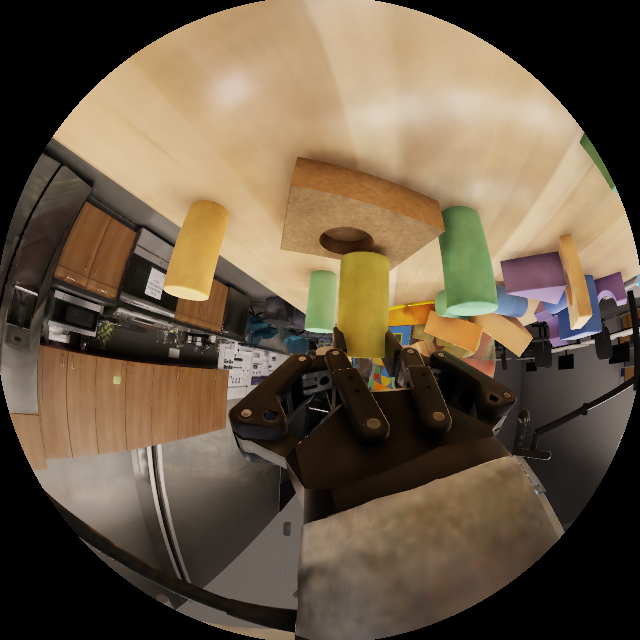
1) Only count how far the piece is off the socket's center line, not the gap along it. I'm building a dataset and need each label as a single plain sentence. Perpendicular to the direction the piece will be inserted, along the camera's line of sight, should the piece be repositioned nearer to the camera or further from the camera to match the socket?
It should be repositioned nearer to the camera.

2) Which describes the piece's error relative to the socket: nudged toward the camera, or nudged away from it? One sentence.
It's nudged away from the camera.

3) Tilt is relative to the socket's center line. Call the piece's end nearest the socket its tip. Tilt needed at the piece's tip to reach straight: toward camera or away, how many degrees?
Away, 8°

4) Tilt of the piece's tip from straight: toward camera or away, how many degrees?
Toward, 8°

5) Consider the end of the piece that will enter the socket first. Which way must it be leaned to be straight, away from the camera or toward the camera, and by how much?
Away from the camera, 8°

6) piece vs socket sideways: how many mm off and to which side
14.2 mm, right

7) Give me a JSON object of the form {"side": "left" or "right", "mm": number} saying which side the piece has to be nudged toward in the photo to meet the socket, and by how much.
{"side": "left", "mm": 14.2}
